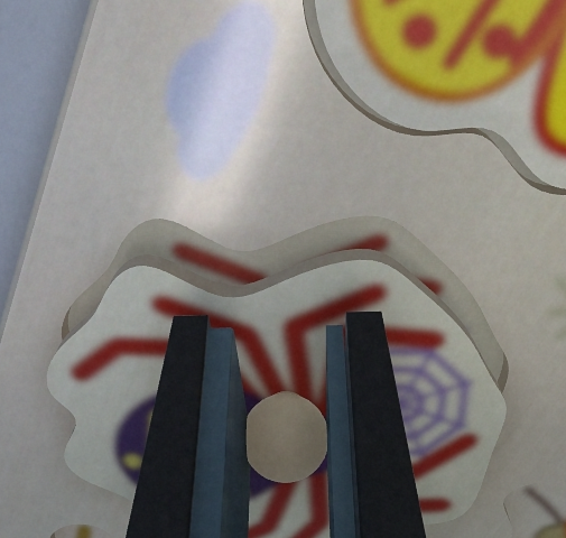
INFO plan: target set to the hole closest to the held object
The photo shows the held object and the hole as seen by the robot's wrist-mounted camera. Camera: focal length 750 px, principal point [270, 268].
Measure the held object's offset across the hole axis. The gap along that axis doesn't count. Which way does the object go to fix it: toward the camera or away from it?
Toward the camera, 3.4 mm.

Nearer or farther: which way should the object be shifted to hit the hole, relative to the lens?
Nearer

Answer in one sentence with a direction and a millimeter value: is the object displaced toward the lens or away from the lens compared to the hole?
It is displaced 3.4 mm away from the lens.

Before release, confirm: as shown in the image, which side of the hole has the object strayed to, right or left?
Left

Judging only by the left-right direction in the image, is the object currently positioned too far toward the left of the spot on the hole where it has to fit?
Yes

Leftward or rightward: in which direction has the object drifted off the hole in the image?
Leftward
